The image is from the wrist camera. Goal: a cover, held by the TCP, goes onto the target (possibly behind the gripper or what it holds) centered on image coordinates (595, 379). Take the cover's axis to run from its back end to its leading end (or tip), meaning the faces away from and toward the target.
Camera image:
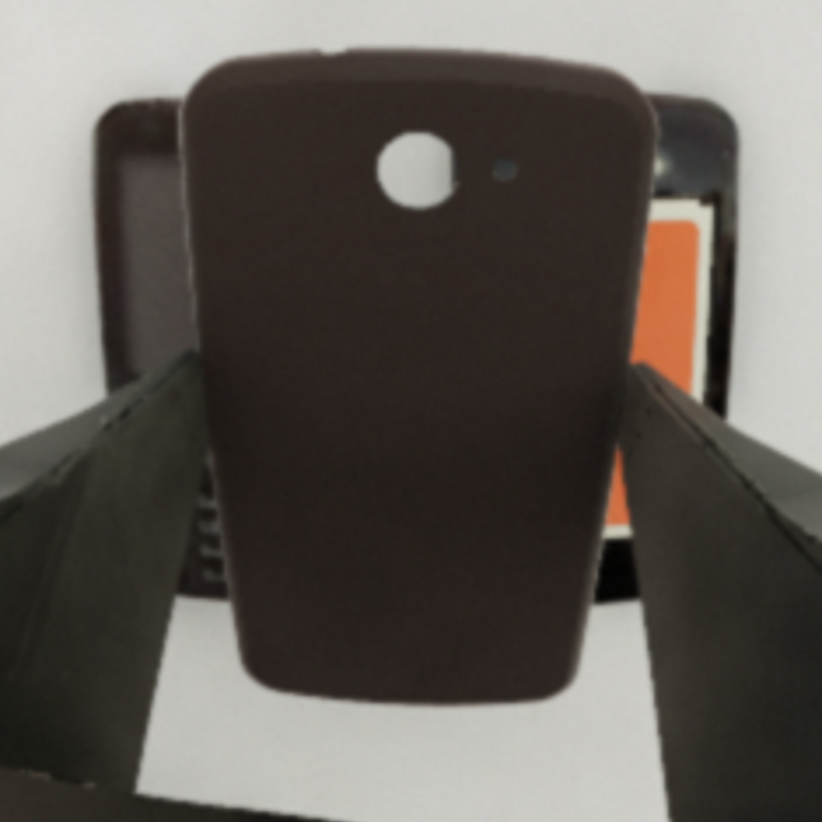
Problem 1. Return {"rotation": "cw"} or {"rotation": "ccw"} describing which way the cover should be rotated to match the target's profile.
{"rotation": "ccw"}

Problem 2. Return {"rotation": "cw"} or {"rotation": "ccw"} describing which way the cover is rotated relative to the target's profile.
{"rotation": "cw"}

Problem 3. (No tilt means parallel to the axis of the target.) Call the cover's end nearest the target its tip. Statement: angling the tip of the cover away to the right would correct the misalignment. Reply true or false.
false

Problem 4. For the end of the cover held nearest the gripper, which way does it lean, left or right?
left

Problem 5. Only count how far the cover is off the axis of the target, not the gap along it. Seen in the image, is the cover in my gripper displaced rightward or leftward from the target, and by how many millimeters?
Leftward, 38 mm

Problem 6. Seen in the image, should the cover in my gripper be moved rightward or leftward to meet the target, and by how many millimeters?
Rightward, 38 mm

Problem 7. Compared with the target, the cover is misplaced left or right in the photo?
Left

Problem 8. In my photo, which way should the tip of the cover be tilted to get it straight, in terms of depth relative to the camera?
Away from the camera

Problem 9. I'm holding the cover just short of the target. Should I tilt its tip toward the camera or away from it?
Away from the camera.

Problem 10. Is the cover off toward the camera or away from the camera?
toward the camera
